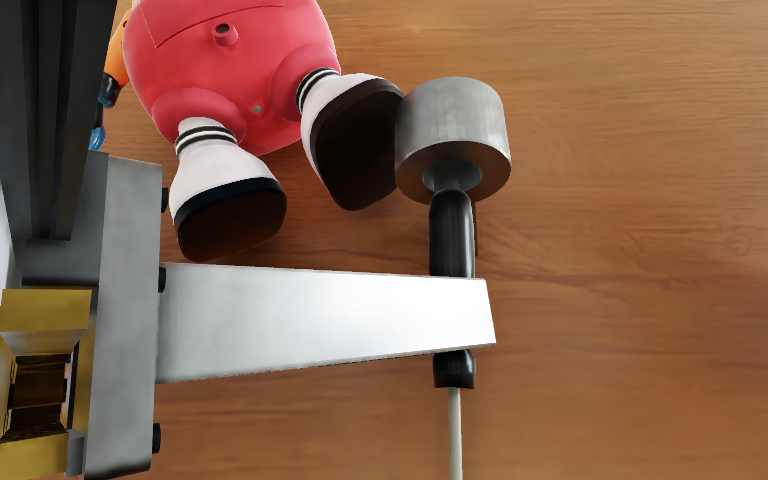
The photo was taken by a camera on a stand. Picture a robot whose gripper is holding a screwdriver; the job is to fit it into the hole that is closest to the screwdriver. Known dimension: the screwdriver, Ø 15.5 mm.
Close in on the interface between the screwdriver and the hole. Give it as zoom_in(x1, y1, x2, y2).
zoom_in(350, 140, 510, 300)
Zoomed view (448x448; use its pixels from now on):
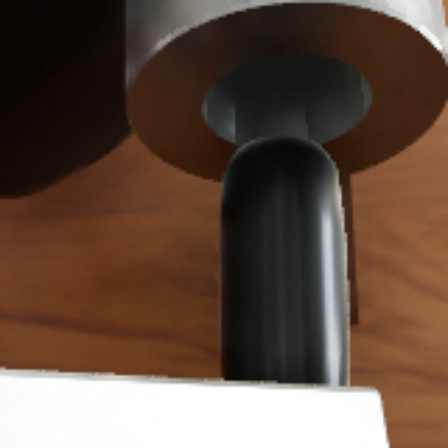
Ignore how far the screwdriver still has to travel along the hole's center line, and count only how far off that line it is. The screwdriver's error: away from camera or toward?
Away from the camera.
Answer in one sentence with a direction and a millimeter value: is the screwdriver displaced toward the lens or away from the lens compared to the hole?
It is displaced 9.7 mm away from the lens.
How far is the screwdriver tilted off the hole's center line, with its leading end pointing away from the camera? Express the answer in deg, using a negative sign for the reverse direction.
-2.2
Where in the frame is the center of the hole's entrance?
[286, 105]
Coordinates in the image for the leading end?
[279, 151]
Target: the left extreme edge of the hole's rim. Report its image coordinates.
[202, 113]
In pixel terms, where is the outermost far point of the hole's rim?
[289, 150]
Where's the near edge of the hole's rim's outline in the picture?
[282, 54]
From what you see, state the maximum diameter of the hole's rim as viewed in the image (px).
170
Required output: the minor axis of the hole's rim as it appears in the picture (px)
96
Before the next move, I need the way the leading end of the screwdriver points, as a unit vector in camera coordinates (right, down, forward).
[0.04, -0.91, 0.40]
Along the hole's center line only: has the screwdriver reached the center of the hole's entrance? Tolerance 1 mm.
Yes
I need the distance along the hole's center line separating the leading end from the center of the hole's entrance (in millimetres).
0.2
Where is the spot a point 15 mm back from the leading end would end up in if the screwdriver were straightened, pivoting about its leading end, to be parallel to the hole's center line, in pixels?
[286, 255]
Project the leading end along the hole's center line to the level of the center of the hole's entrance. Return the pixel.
[279, 149]
